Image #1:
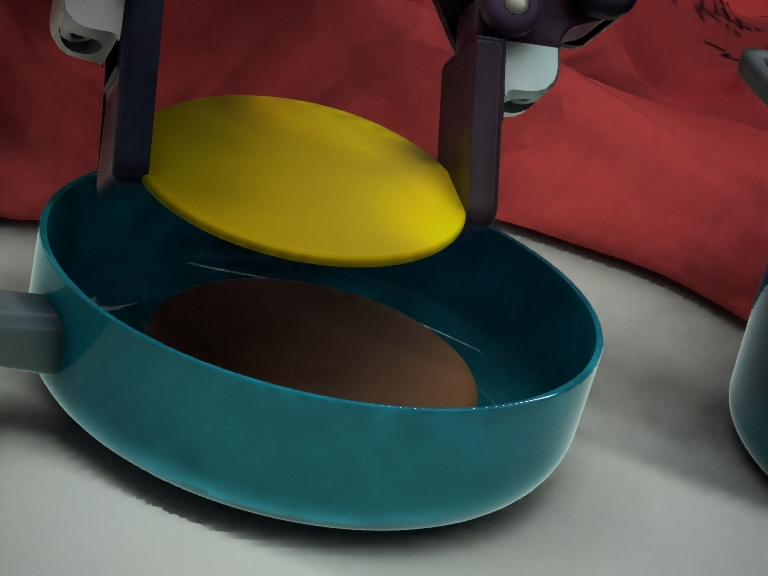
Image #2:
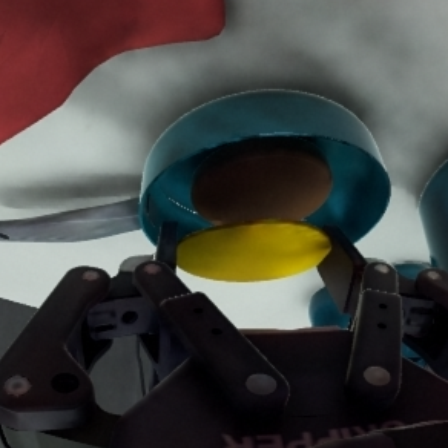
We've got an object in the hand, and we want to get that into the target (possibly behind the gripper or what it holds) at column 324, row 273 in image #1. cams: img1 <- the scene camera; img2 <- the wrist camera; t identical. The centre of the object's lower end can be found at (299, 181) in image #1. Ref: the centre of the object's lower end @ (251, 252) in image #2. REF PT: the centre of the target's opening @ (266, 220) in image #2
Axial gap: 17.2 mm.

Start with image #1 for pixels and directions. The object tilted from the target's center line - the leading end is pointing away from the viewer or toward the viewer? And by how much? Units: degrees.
Away, 5 deg

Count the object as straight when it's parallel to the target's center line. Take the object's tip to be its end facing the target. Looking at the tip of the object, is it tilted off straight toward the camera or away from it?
Away

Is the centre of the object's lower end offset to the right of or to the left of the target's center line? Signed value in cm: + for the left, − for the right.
+0.88

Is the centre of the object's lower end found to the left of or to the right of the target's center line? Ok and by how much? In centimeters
Left, 0.88 cm
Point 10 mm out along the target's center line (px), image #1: (335, 227)
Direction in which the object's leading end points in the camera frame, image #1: [-0.23, 0.85, 0.47]
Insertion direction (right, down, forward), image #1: [-0.23, 0.89, 0.39]
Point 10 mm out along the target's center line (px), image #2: (268, 240)
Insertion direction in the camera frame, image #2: [0.04, -0.79, 0.62]
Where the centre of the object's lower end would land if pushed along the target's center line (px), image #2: (248, 217)
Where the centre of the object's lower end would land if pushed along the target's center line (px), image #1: (280, 261)

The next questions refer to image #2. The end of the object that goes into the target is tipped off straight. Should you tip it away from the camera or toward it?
away

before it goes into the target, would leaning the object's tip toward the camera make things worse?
yes
